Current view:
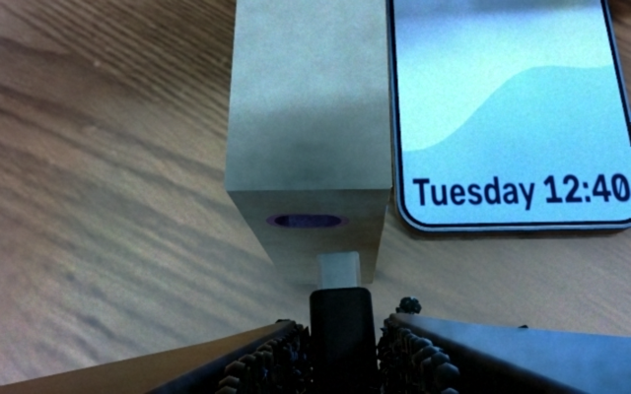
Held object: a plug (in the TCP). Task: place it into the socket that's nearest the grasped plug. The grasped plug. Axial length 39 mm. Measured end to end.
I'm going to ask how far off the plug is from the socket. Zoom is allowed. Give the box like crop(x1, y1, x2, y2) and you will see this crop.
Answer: crop(180, 144, 430, 394)
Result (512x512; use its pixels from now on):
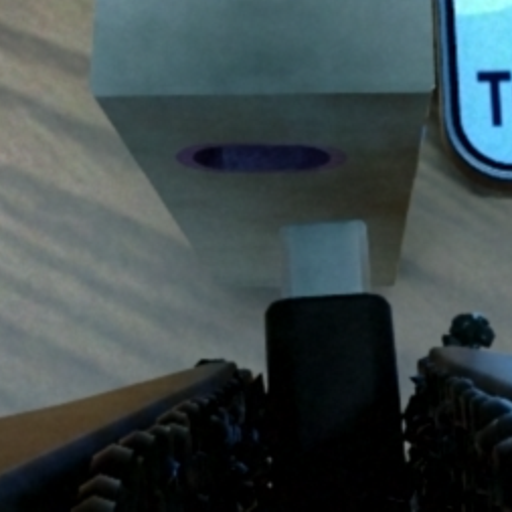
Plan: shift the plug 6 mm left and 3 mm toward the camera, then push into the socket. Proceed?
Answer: Not yet. Swing the plug's back end 3° left and 6° away from the camera, pivoting on its leading end. Then make that move, and slide it straight in.
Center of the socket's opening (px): [261, 158]
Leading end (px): [321, 224]
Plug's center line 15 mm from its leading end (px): [332, 383]
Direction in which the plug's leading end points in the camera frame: [-0.05, -0.91, 0.42]
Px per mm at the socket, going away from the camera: 3.0
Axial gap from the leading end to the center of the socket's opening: 6 mm
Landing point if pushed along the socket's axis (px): [321, 167]
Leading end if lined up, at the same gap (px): [260, 216]
